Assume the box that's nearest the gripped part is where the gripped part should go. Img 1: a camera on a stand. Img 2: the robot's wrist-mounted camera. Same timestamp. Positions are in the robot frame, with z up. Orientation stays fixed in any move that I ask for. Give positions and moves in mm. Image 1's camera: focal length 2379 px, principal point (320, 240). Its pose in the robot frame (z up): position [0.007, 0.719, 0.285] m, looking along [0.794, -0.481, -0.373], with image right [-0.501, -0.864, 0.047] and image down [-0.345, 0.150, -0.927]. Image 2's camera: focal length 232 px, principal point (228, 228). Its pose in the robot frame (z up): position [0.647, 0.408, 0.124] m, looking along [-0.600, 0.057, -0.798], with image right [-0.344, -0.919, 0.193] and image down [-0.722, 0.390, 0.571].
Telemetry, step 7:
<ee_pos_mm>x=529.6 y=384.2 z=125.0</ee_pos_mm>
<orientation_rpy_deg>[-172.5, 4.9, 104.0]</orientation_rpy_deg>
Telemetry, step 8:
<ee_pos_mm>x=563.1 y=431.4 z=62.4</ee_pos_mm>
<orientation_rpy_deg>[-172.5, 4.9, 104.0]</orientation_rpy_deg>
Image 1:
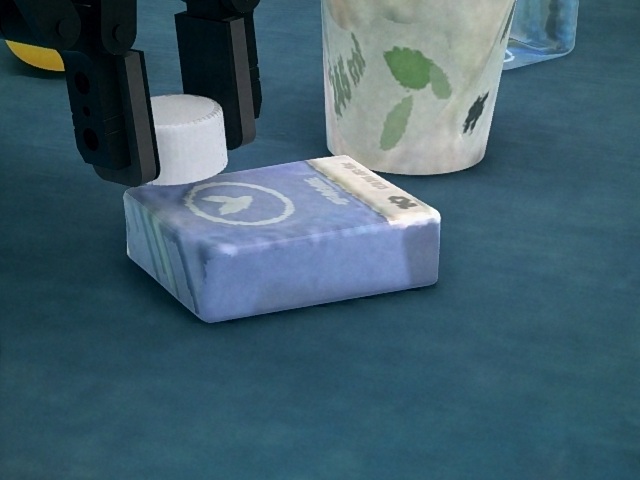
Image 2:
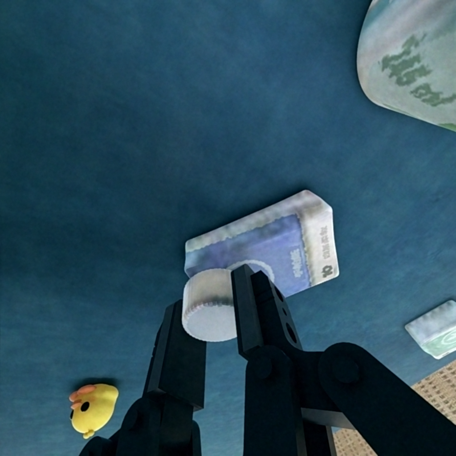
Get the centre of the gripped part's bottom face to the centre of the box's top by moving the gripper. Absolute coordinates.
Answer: x=548.5 y=405.3 z=54.1
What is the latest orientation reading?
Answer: [-172.5, 4.9, 104.0]
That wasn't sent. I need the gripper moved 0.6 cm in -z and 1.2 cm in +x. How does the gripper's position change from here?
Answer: x=12.0 y=0.0 z=-6.0
